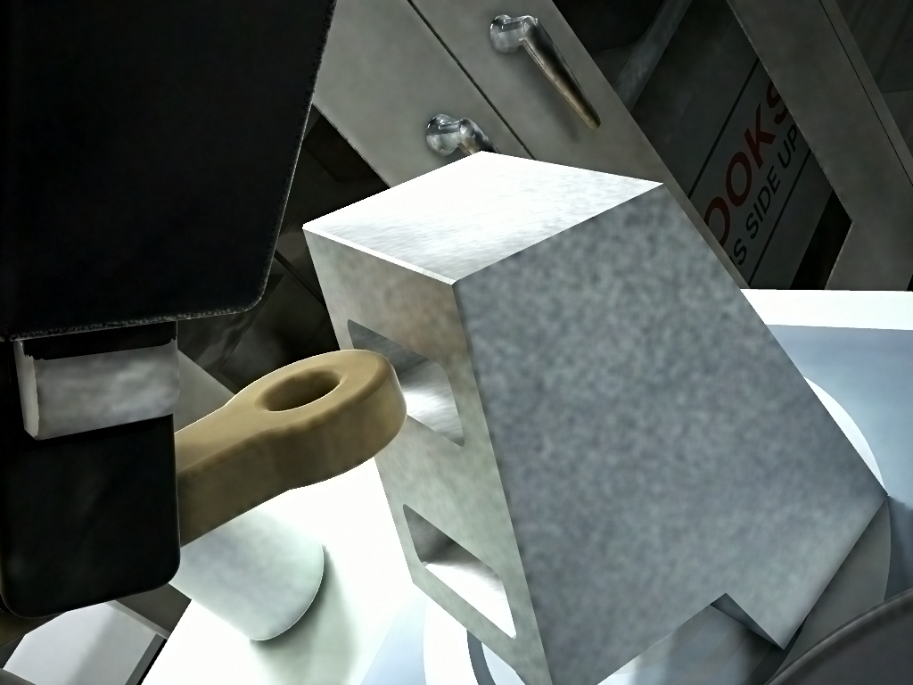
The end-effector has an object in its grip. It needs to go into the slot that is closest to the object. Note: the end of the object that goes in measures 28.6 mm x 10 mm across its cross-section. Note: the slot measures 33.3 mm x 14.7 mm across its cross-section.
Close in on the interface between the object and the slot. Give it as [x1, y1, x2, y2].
[140, 180, 550, 590]
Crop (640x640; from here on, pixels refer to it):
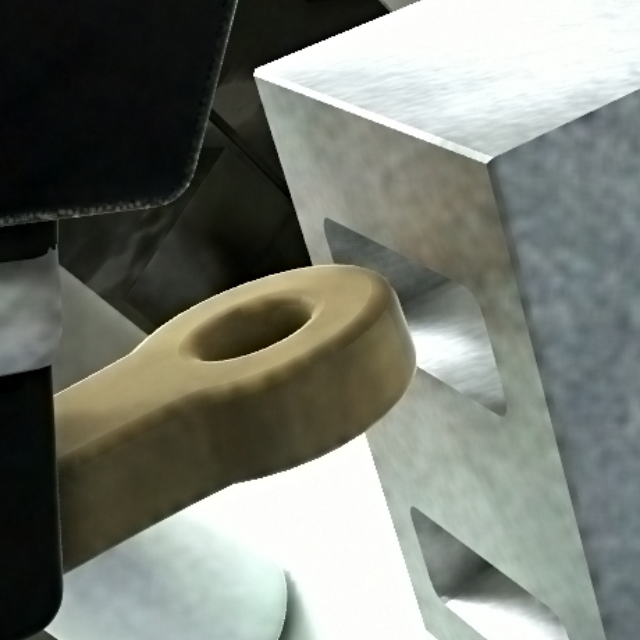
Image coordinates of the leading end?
(389, 305)
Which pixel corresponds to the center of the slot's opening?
(409, 311)
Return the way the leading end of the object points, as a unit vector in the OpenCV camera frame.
[0.80, -0.43, 0.42]
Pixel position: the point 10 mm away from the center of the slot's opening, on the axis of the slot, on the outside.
(327, 353)
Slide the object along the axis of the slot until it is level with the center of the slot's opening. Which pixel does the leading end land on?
(411, 294)
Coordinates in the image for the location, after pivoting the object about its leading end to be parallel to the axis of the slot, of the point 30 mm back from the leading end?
(123, 438)
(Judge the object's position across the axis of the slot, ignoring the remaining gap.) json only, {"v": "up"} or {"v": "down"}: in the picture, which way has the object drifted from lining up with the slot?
{"v": "up"}
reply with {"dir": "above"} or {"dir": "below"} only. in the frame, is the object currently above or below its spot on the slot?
{"dir": "above"}
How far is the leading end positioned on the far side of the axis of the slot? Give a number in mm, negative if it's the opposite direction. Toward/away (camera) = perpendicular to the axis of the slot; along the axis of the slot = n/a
-2.7
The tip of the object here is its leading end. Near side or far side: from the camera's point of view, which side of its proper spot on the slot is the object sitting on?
Near side
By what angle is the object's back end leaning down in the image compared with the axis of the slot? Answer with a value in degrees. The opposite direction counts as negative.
1
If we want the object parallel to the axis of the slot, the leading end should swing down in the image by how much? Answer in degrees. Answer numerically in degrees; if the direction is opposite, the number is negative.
1
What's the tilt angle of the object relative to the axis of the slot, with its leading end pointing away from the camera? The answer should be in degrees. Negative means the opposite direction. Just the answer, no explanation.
0
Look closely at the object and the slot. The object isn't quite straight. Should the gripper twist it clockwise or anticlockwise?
clockwise
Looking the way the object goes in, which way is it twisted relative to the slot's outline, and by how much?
Counterclockwise, 5°
